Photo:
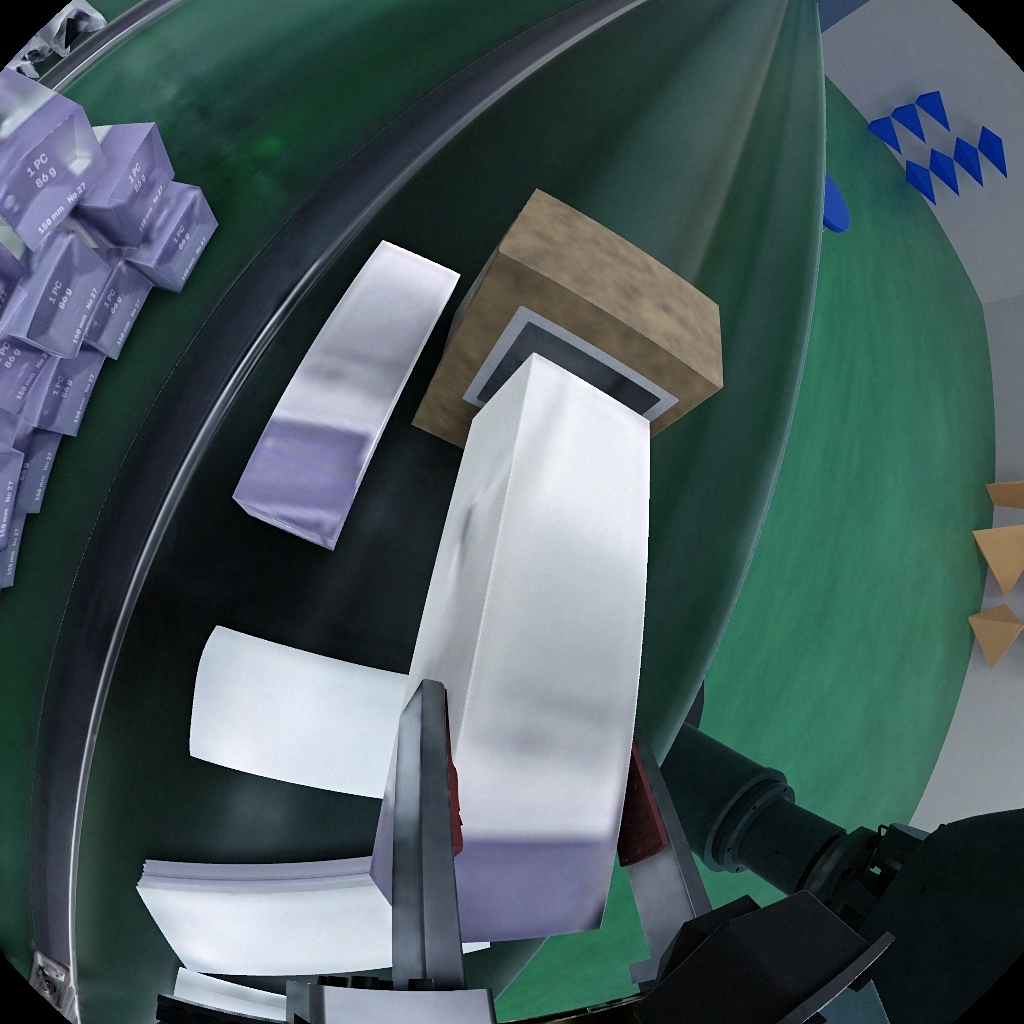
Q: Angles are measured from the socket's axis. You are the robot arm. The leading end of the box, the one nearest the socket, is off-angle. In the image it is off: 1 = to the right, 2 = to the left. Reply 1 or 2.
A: 2
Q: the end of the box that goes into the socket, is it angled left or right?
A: left
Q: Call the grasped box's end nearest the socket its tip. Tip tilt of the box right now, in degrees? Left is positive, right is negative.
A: +6°
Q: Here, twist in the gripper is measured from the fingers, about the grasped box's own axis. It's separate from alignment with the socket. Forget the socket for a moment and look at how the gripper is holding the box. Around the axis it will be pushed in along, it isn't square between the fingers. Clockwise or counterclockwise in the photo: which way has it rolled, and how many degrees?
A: clockwise, 3 degrees
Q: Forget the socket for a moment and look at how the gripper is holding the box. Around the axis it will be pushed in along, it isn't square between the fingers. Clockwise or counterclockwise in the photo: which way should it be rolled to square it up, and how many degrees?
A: counterclockwise, 3 degrees
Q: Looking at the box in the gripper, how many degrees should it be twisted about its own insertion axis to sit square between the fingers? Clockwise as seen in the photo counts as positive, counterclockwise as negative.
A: -3°
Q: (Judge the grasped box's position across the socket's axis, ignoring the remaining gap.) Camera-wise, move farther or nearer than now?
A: Nearer
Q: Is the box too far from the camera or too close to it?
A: Too far from the camera, by 2.1 mm.
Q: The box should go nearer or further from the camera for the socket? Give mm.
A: Nearer, 2.1 mm.
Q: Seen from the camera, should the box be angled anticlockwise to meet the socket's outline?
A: Yes
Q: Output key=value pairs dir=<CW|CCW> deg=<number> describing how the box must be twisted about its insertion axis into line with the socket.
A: dir=CCW deg=5
